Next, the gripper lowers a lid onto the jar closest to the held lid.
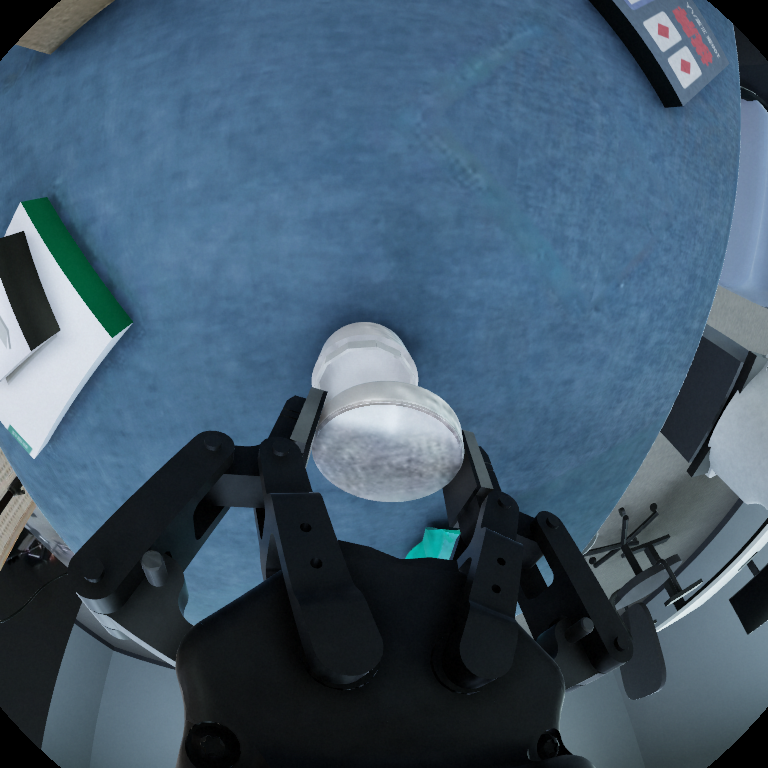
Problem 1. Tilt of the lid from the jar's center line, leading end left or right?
right
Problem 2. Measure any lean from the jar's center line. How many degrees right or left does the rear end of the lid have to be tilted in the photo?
8.4° right.
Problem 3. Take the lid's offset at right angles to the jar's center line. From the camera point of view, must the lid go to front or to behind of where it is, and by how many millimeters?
To behind, 3 mm
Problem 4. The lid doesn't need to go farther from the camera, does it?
Yes, it does.
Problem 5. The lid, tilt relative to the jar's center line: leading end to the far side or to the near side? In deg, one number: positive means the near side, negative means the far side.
5.2
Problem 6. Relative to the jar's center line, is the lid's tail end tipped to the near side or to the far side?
far side
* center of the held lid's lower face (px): (388, 437)
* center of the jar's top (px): (365, 393)
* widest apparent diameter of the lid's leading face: 145 px
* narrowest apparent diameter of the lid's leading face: 102 px
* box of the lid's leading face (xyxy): [316, 379, 461, 481]
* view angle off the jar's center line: 32.3 degrees
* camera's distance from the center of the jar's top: 16.8 cm
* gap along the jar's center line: 39 mm
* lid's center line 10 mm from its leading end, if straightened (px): (391, 455)
